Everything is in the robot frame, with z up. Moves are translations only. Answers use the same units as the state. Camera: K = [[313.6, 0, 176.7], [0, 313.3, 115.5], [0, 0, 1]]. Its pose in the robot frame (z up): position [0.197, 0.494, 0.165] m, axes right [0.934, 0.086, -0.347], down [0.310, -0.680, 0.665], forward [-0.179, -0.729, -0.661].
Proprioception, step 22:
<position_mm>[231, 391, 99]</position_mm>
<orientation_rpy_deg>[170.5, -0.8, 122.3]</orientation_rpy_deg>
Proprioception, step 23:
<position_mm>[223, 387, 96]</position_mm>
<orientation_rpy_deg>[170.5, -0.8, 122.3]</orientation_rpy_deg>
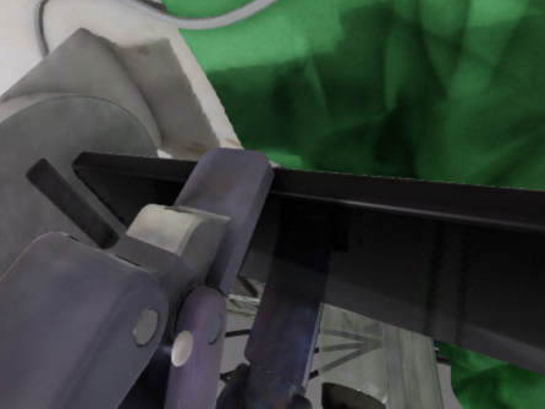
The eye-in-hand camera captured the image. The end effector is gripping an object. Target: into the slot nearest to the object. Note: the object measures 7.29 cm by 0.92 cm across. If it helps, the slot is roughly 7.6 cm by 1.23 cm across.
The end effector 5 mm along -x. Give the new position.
[218, 387, 96]
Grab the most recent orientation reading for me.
[170.5, -0.8, 122.3]
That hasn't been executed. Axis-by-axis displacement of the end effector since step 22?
[-8, -4, -3]
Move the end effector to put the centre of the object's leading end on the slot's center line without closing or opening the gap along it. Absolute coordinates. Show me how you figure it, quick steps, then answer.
Now at [223, 387, 96]
Move by [-2, -3, 11]
x: 223 - 2 = 221
y: 387 - 3 = 384
z: 96 + 11 = 107
Answer: [221, 384, 107]
